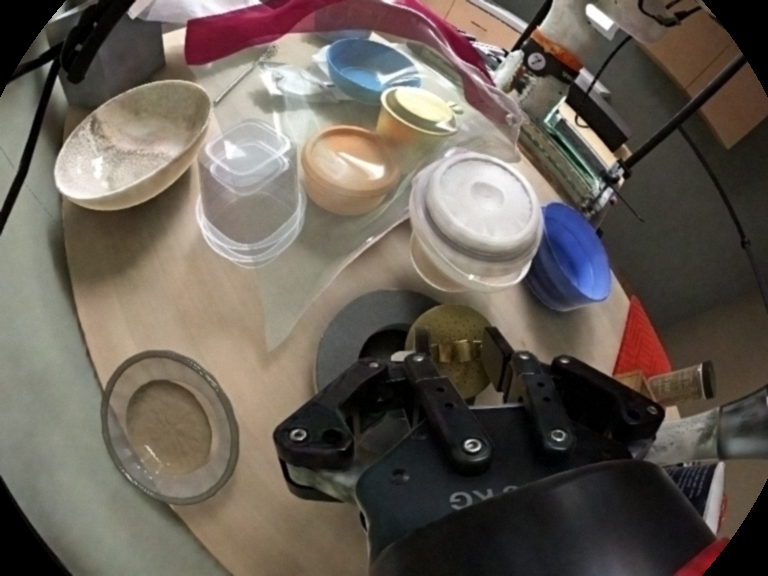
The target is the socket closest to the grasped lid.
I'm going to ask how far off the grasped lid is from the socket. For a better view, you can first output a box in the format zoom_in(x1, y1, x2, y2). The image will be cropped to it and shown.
zoom_in(290, 250, 570, 530)
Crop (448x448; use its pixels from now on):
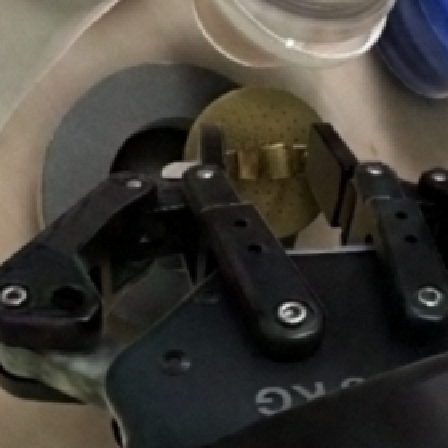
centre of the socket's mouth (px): (184, 193)
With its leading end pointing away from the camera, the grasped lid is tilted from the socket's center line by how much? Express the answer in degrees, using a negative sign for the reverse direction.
21
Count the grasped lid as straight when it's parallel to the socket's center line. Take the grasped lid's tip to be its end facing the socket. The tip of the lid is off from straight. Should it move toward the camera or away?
toward
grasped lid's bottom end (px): (260, 163)
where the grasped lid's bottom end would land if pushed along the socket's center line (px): (240, 171)
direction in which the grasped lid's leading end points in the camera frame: [0.04, 0.30, 0.95]
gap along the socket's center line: 16.1 mm
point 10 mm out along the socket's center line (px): (195, 189)
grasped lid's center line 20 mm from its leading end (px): (272, 158)
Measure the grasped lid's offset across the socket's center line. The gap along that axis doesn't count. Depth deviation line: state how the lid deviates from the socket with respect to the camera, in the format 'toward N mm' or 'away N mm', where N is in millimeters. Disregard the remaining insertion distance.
away 26.1 mm
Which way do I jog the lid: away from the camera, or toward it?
toward
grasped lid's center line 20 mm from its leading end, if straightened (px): (290, 152)
